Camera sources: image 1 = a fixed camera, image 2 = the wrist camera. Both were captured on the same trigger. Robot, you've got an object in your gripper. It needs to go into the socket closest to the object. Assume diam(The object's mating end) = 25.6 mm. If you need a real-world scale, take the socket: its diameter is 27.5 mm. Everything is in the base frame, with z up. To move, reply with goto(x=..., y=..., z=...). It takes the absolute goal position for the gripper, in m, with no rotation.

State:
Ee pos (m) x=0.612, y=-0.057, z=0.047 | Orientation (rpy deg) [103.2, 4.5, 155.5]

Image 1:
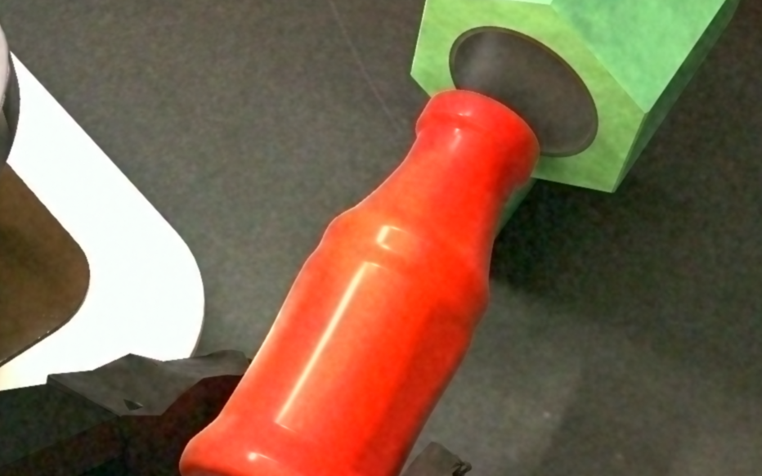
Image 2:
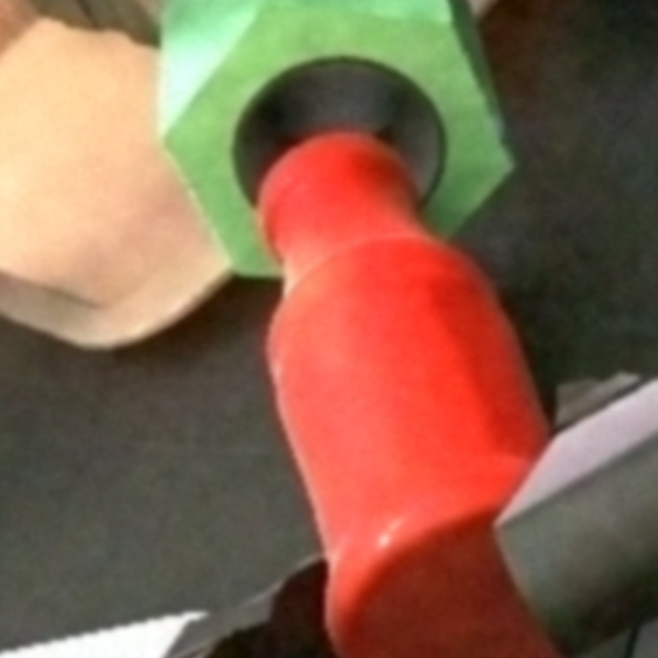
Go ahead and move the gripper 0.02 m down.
goto(x=0.612, y=-0.057, z=0.027)
